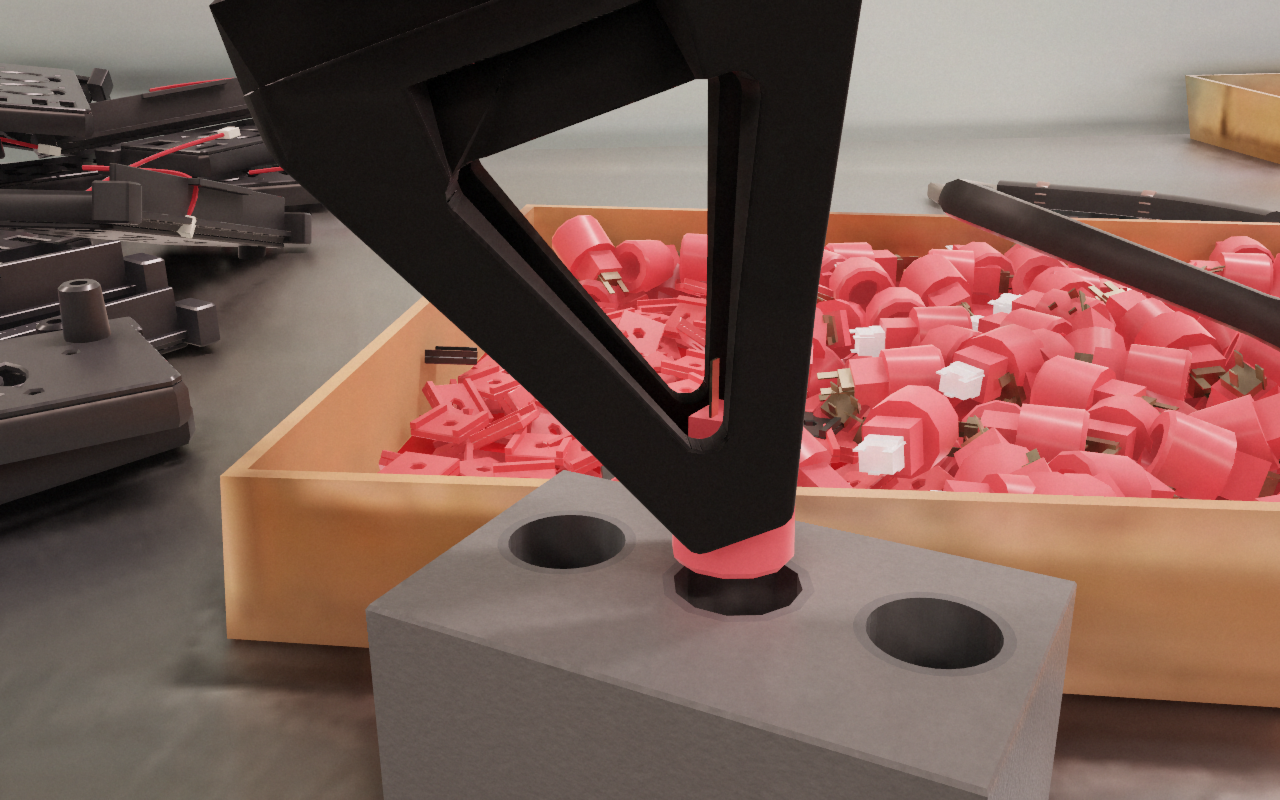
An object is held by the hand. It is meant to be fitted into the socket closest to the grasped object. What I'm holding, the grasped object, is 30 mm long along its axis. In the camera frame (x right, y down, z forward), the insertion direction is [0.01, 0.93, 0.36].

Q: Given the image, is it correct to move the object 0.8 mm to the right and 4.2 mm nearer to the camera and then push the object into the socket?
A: No. Tilt the object's top 4.8 deg nearer to the camera, pivoting on its leading end. Then make that move, and push it straight in.
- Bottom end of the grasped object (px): (732,556)
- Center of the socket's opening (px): (737,582)
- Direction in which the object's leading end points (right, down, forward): [0.00, 0.96, 0.28]
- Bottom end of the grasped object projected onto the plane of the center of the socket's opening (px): (732,568)
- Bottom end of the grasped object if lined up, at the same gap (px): (737,570)
